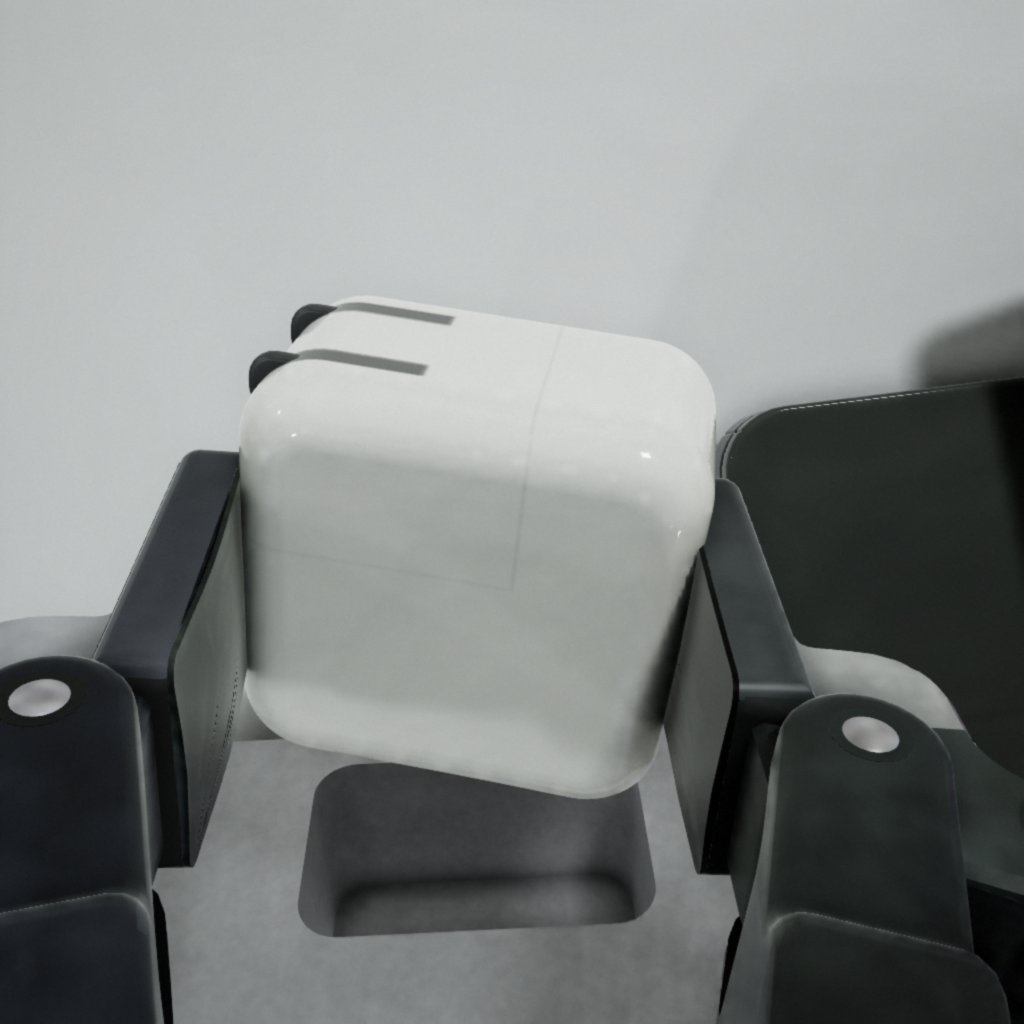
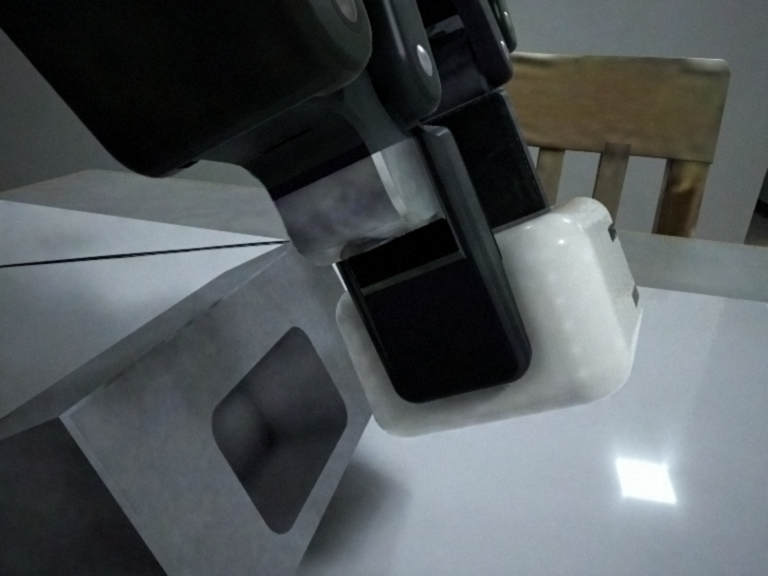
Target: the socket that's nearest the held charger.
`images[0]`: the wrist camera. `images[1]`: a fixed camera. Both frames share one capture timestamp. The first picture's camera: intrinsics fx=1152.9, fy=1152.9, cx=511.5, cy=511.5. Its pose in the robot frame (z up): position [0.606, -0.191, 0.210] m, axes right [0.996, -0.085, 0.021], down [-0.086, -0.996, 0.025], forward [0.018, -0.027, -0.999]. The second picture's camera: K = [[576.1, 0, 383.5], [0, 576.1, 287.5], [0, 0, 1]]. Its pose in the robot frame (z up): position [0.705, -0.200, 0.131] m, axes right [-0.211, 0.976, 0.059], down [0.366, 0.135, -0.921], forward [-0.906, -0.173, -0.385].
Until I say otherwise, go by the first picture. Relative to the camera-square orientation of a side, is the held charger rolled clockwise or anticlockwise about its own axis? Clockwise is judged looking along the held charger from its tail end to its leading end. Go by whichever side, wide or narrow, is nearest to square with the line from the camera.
Clockwise

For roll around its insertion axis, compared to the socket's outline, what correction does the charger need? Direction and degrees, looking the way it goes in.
Counterclockwise 11°

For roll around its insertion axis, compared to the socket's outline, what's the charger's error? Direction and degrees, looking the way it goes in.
Clockwise 11°

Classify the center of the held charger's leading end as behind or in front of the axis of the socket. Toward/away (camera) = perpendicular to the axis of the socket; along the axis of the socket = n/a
In front

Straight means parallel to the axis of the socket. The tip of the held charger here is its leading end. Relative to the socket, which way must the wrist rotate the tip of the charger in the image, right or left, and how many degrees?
Right, 8 degrees

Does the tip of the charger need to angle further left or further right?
Further right

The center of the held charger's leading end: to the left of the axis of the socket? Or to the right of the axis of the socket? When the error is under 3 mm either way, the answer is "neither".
neither

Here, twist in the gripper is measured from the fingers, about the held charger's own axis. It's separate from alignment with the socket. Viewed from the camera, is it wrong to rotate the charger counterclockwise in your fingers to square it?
No

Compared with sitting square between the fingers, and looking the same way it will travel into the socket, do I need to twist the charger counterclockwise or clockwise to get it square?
counterclockwise
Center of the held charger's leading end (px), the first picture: (460, 706)
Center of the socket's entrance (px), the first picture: (476, 837)
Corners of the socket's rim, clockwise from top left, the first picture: (318, 766), (632, 751), (662, 921), (292, 939)
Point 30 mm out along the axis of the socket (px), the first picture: (465, 671)
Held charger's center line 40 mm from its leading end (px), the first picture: (492, 402)
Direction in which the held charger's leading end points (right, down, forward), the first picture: [-0.10, 0.85, 0.52]
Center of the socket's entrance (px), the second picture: (291, 418)
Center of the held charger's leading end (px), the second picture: (395, 340)
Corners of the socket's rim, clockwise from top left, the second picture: (298, 319), (352, 416), (280, 547), (201, 420)
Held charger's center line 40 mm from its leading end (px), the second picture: (588, 283)
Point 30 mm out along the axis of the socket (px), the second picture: (404, 381)
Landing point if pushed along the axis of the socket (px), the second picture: (272, 384)
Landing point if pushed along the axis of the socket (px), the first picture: (474, 890)

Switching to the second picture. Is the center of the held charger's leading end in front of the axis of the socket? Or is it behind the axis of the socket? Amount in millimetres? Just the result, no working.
In front, 3 mm

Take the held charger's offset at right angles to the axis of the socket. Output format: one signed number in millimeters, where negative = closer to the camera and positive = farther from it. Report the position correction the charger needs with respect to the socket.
3
